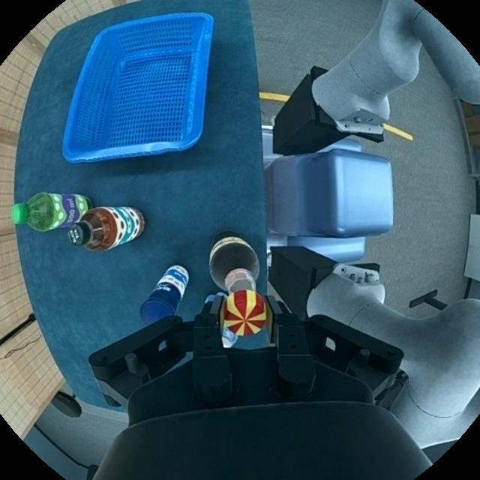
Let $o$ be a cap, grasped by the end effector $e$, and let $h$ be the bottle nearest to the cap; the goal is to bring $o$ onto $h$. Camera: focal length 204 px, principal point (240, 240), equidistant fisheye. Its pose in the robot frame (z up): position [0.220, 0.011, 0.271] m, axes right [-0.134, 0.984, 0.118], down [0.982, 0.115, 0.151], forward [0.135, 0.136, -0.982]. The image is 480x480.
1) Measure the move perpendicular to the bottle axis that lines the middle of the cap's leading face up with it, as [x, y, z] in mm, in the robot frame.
[-2.6, 2.0, 0.0]
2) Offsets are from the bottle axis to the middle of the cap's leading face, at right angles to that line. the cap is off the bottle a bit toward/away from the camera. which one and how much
away, 1.6 mm
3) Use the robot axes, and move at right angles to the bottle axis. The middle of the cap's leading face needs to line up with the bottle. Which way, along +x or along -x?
-x
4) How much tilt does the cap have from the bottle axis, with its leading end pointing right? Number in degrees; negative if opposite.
7
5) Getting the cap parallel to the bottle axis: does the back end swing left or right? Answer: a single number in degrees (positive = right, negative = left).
7
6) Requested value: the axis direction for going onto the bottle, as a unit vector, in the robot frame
[0.00, 0.00, -1.00]
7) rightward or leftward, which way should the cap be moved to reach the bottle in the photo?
rightward
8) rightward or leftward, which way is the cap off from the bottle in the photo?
leftward
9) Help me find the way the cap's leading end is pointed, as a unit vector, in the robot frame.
[-0.05, 0.11, -0.99]
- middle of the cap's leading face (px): (244, 307)
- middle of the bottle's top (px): (242, 290)
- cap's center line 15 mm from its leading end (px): (244, 318)
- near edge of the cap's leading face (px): (238, 290)
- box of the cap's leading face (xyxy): [223, 289, 264, 324]
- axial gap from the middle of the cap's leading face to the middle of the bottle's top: 28.8 mm
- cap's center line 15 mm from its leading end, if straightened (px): (247, 317)
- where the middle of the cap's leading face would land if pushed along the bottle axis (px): (240, 293)
